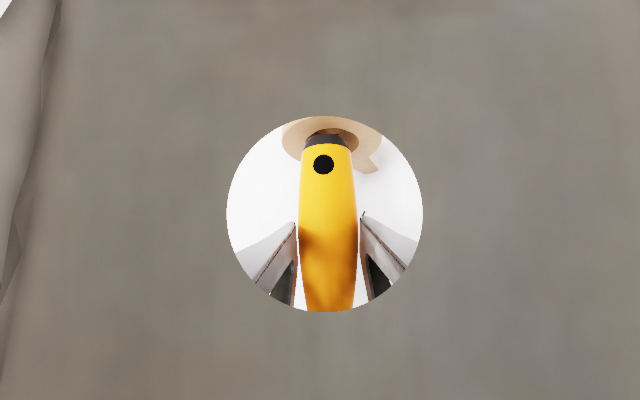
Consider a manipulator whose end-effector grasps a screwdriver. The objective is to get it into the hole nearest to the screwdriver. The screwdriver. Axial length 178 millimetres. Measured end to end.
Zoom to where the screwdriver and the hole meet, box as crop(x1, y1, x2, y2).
crop(110, 20, 440, 350)
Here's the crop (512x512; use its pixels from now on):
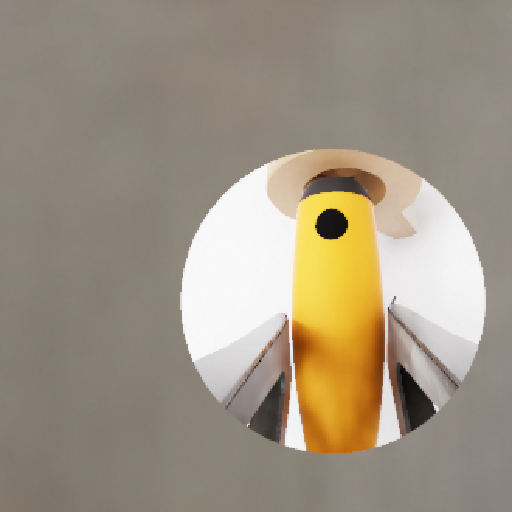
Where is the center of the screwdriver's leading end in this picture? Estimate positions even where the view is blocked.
(334, 188)
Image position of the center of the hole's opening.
(343, 193)
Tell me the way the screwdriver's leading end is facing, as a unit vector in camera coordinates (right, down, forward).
[-0.02, -0.97, 0.23]
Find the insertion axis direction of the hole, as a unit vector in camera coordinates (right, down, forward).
[-0.02, -0.94, 0.33]
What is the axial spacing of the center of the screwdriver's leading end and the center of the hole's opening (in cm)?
0.4 cm
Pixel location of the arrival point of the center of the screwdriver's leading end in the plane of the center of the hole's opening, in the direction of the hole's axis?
(334, 176)
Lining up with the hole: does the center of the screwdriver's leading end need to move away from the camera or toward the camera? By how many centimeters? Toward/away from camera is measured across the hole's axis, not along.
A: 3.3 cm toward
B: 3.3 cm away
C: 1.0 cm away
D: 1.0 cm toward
C
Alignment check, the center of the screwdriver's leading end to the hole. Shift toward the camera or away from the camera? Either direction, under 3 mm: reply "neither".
away
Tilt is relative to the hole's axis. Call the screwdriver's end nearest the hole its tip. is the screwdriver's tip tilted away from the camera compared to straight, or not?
no
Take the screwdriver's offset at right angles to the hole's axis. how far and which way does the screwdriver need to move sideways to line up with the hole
3 mm right
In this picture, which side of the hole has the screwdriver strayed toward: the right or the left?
It has strayed toward the left.
